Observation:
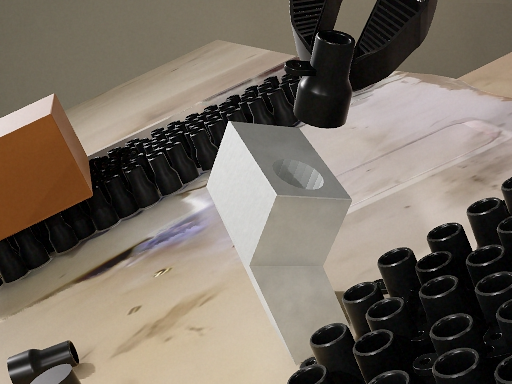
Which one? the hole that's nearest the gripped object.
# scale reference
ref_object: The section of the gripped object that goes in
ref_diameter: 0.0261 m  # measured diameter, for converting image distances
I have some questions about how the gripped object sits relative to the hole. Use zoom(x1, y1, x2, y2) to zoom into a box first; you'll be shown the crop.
zoom(210, 0, 460, 250)
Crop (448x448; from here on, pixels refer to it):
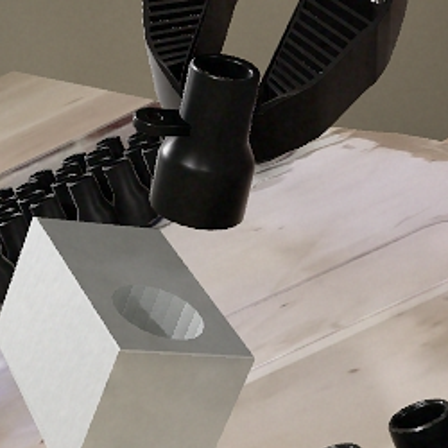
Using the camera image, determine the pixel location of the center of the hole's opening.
(158, 311)
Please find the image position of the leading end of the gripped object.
(197, 207)
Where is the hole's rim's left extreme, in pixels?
(112, 293)
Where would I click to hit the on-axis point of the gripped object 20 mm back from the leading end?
(210, 140)
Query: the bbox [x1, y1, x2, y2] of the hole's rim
[112, 284, 203, 339]
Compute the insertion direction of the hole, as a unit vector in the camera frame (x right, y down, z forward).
[-0.30, 0.81, 0.50]
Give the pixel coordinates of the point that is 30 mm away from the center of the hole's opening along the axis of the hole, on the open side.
(194, 221)
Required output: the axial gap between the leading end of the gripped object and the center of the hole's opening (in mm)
34.2 mm
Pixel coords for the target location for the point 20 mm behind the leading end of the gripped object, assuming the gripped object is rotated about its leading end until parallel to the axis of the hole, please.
(222, 142)
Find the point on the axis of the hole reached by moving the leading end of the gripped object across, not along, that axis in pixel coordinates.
(199, 208)
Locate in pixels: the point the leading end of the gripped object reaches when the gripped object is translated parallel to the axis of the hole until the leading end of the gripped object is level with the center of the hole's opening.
(155, 310)
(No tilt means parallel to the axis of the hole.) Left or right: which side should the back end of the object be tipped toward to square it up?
Right
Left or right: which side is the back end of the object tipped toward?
Left
